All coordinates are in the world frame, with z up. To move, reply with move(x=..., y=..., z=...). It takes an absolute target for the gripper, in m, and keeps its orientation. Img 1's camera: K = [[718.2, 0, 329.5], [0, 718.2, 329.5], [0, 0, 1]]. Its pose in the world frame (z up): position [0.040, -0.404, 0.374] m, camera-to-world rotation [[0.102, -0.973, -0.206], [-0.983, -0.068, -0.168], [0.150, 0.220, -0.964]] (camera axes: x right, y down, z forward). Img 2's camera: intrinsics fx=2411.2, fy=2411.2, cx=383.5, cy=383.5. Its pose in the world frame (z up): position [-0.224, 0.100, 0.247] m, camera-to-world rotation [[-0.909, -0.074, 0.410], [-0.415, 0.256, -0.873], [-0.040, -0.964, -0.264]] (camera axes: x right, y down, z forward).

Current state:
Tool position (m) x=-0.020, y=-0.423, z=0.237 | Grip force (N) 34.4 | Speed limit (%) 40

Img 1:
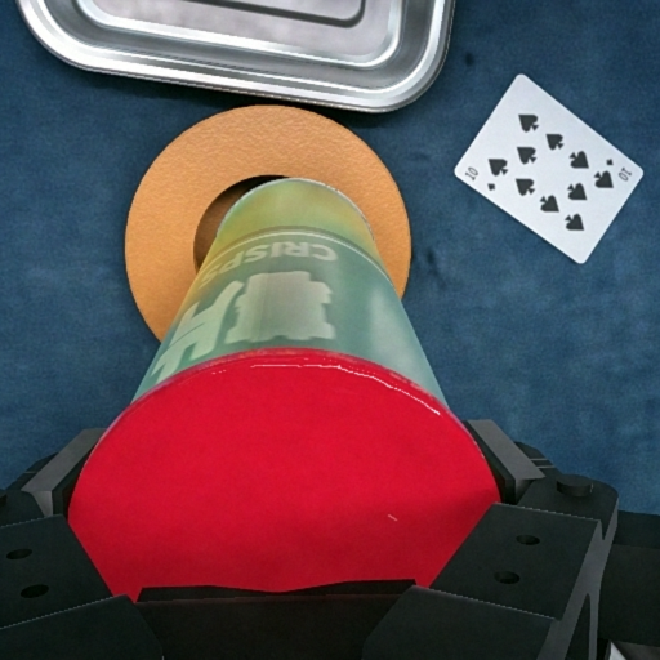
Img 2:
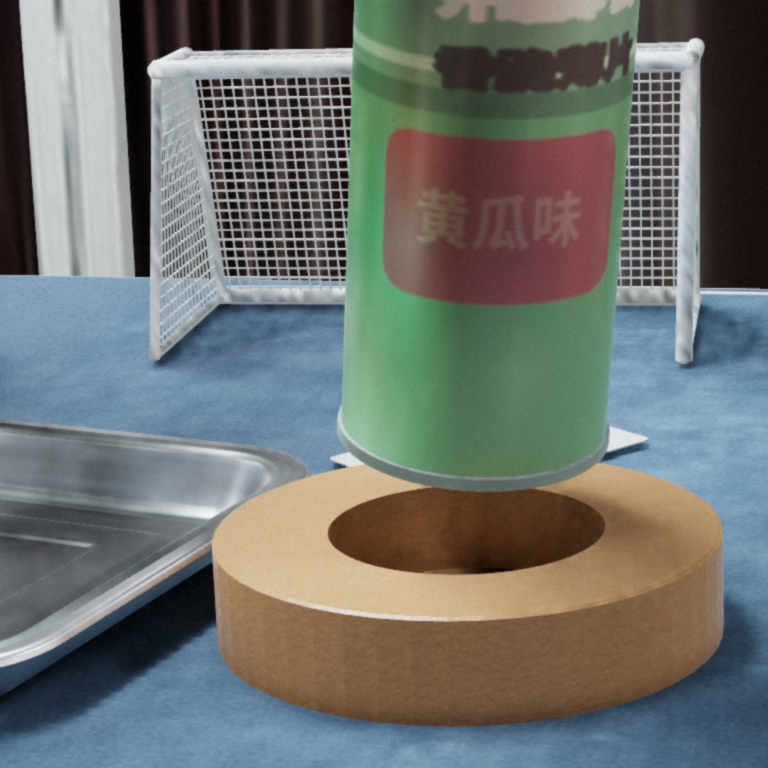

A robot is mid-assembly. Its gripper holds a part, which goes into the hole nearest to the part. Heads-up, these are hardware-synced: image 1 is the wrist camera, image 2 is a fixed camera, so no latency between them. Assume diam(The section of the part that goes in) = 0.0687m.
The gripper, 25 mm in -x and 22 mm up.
move(x=-0.045, y=-0.423, z=0.259)
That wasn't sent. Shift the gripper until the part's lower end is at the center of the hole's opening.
move(x=-0.021, y=-0.415, z=0.214)
